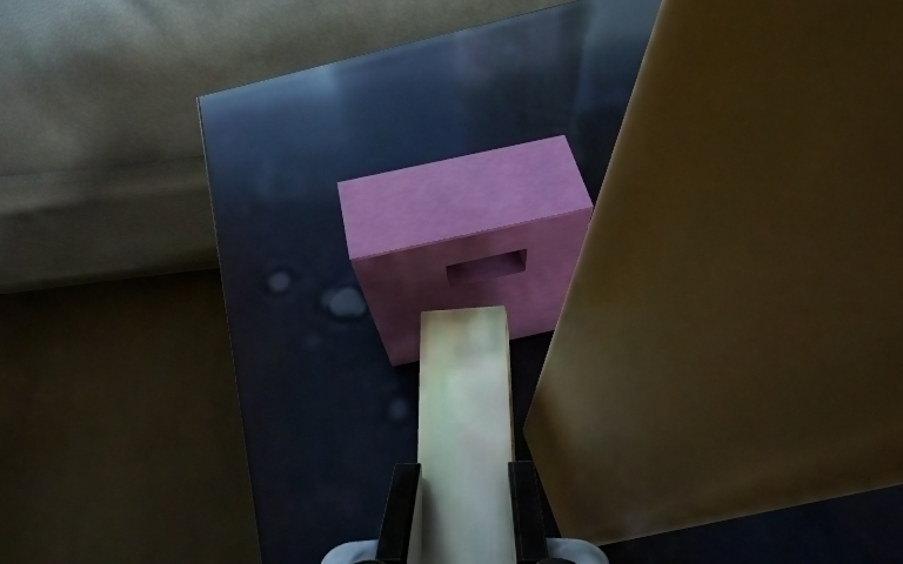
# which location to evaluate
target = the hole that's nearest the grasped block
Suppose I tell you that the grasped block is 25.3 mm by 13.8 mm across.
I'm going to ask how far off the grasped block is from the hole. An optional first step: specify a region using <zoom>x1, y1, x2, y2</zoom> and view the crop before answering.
<zoom>380, 144, 800, 564</zoom>
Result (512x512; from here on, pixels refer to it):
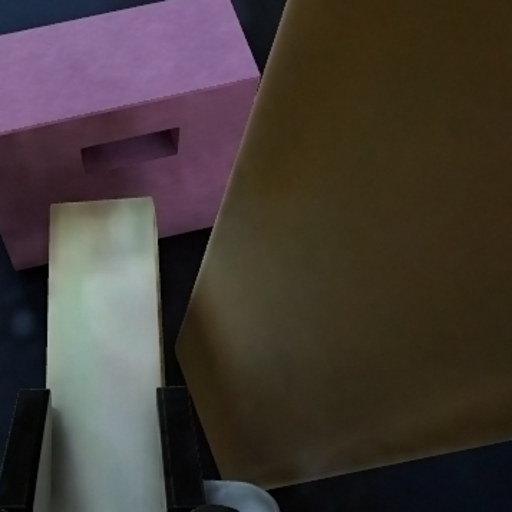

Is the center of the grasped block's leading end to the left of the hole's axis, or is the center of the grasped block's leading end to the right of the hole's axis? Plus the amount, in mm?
left, 10.5 mm

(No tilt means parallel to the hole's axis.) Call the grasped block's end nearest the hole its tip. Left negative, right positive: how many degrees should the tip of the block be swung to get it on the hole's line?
-12°

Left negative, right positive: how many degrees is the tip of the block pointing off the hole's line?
12°

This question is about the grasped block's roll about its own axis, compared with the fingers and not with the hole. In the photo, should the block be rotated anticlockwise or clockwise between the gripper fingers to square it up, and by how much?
It should be rotated 6° clockwise between the fingers.

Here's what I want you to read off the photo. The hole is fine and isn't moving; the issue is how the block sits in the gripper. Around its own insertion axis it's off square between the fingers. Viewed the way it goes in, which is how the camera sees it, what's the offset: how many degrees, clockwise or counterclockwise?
6 degrees counterclockwise

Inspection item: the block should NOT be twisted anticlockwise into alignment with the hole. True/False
True
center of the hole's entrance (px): [130, 151]
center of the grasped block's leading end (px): [104, 211]
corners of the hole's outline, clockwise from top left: [80, 148], [179, 126], [177, 154], [84, 175]
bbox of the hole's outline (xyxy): [80, 126, 179, 175]
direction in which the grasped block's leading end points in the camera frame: [0.00, -0.88, 0.48]
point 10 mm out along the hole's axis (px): [140, 184]
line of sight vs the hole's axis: 61°

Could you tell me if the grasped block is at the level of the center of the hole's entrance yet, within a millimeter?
no
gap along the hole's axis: 15.1 mm
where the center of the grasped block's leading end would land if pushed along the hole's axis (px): [91, 160]
